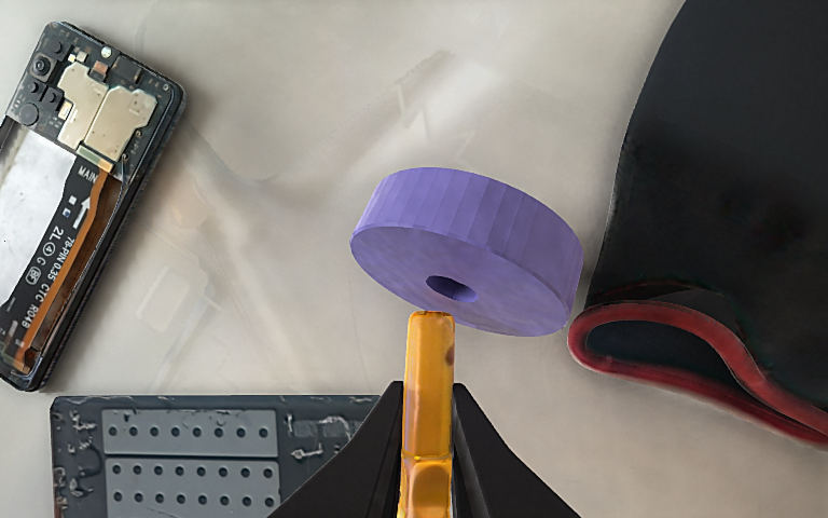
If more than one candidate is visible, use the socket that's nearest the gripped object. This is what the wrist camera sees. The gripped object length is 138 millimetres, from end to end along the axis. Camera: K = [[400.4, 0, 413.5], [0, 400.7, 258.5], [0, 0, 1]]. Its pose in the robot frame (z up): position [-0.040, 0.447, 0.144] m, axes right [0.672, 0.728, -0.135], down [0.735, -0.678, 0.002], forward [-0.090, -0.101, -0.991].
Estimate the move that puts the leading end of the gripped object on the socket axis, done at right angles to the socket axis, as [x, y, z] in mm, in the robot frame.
[0.4, 5.8, 10.9]

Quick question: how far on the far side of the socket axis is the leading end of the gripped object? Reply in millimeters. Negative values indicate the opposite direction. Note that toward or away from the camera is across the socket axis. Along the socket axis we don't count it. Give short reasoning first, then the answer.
Leading end at (431, 311), socket at (451, 289)
Gap along the axis ≈ 3.5 mm
Pushed straight in, it lands at (436, 299)
Its miss has a component of 14.8 px farther from the camera
Scale that way ≈ 1.23 px/mm
Offset = 14.8 / 1.23 = 12.0 mm
=> +12.0

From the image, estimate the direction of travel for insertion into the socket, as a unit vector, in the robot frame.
[-0.41, 0.81, -0.42]

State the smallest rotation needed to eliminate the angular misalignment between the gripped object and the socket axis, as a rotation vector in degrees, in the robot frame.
[-9, -13, -17]

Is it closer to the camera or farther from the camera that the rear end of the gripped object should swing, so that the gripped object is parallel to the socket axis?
Closer

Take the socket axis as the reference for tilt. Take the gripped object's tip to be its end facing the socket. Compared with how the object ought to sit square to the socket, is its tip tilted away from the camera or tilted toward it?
Toward it

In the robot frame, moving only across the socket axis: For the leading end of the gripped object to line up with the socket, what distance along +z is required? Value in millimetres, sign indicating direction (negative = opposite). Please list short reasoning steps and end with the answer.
Move right ≈ 2.7 mm, along [0.90, 0.44, -0.03]
Move farther from the camera ≈ -12.0 mm, along [0.16, -0.38, -0.91]
z: 2.7 × -0.03 + -12.0 × -0.91 = 10.8 mm
=> +10.8

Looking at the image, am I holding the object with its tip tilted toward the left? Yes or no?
Yes

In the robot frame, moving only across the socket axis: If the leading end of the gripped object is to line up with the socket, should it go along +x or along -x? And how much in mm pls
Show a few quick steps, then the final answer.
Move right ≈ 2.7 mm, along [0.90, 0.44, -0.03]
Move farther from the camera ≈ -12.0 mm, along [0.16, -0.38, -0.91]
x: 2.7 × 0.9 + -12.0 × 0.16 = 0.5 mm
=> +x, 0.5 mm
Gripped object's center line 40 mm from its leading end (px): (425, 469)
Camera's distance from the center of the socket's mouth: 9.9 cm
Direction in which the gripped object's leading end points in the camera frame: [0.05, -0.99, 0.16]
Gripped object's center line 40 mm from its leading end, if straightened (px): (371, 465)
